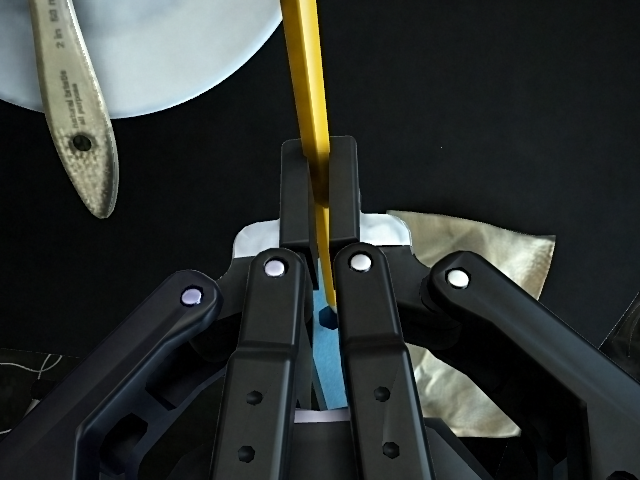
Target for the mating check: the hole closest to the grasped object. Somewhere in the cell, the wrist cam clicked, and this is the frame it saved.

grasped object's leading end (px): [336, 314]
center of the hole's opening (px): [331, 317]
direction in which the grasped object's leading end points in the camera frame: [0.09, 0.59, 0.81]
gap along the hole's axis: 2.8 mm
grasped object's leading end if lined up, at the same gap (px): [331, 314]
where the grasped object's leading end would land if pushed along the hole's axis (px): [336, 317]
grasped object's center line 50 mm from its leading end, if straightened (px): [337, 245]
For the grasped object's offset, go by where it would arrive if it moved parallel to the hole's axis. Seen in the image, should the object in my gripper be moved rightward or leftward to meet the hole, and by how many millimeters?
Leftward, 2.2 mm
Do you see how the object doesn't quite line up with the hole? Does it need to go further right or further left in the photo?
It needs to go further left.
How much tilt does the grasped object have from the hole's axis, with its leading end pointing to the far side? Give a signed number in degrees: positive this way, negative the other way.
1
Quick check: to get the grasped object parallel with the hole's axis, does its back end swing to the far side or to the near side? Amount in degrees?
far side, 1°
